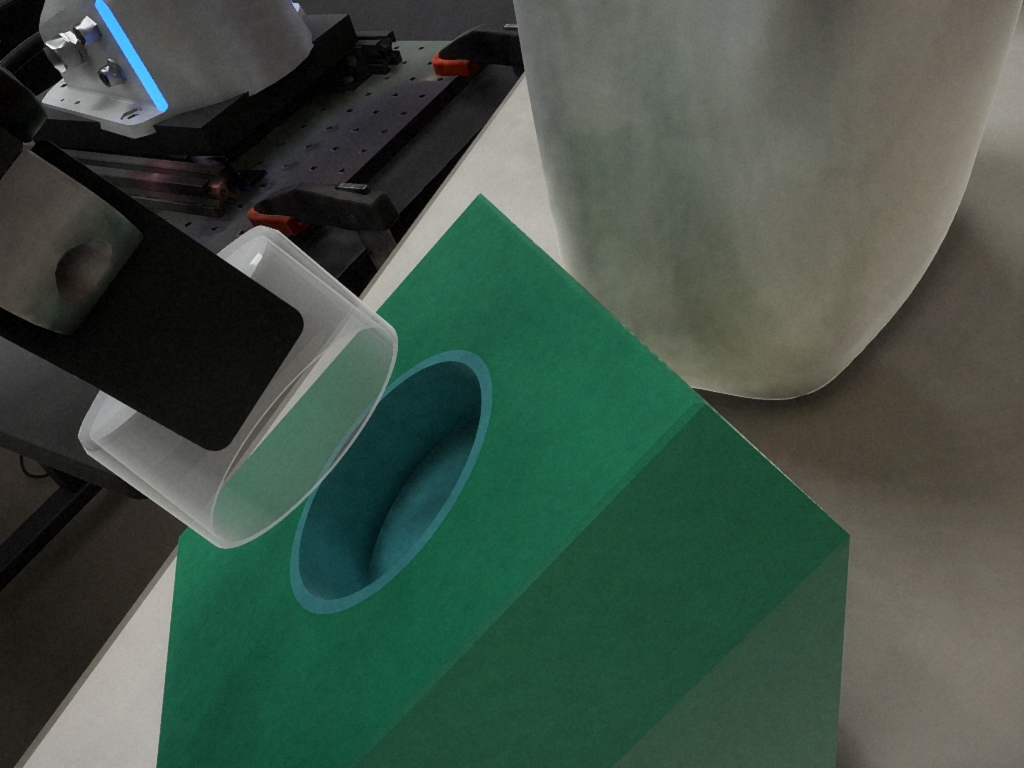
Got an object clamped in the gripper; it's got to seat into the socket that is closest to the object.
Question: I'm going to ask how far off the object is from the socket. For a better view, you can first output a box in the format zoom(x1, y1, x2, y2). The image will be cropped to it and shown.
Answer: zoom(150, 200, 640, 690)
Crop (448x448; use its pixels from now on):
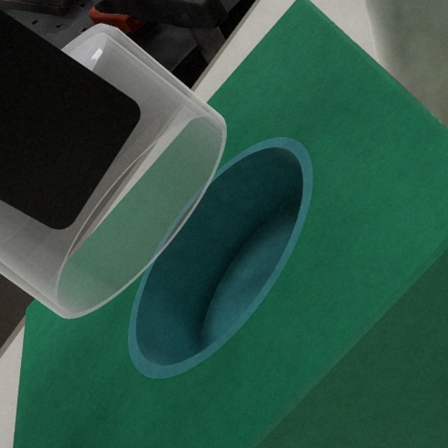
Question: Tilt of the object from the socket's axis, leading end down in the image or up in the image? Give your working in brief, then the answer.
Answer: Leading end at (139, 210)
10 mm back along its center line: (95, 177)
If it were straight, that would be at (93, 181)
The difference has a component of 4.4 px up in the image
At about 5.73 px/mm, that's 4.4 / 5.73 = 0.8 mm
Its tail end leans asin(0.8 / 10) = 5° that way, so its leading end points down in the image
So: down
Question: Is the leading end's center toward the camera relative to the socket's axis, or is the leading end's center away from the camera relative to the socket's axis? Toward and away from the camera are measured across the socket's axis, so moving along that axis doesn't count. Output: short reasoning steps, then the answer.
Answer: Leading end at (139, 210), socket at (215, 250)
Gap along the axis ≈ 16.6 mm
Pushed straight in, it lands at (208, 254)
Its miss has a component of 3.1 px away from the camera
Scale that way ≈ 2.23 px/mm
Offset = 3.1 / 2.23 = 1.4 mm
So: away
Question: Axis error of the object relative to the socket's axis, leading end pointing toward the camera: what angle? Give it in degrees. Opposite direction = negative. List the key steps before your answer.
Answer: Leading end at (139, 210)
10 mm back along its center line: (95, 177)
If it were straight, that would be at (93, 181)
The difference has a component of 0.4 px away from the camera
At about 1.58 px/mm, that's 0.4 / 1.58 = 0.3 mm
Its tail end leans asin(0.3 / 10) = 2° that way, so its leading end points toward the camera
So: 2
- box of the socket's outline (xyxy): [136, 147, 303, 365]
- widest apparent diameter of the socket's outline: 253 px
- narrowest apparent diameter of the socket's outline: 106 px
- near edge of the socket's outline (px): (267, 283)
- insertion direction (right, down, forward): [0.69, 0.54, 0.48]
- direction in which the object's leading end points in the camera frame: [0.66, 0.61, 0.45]
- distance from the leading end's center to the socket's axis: 2.0 mm
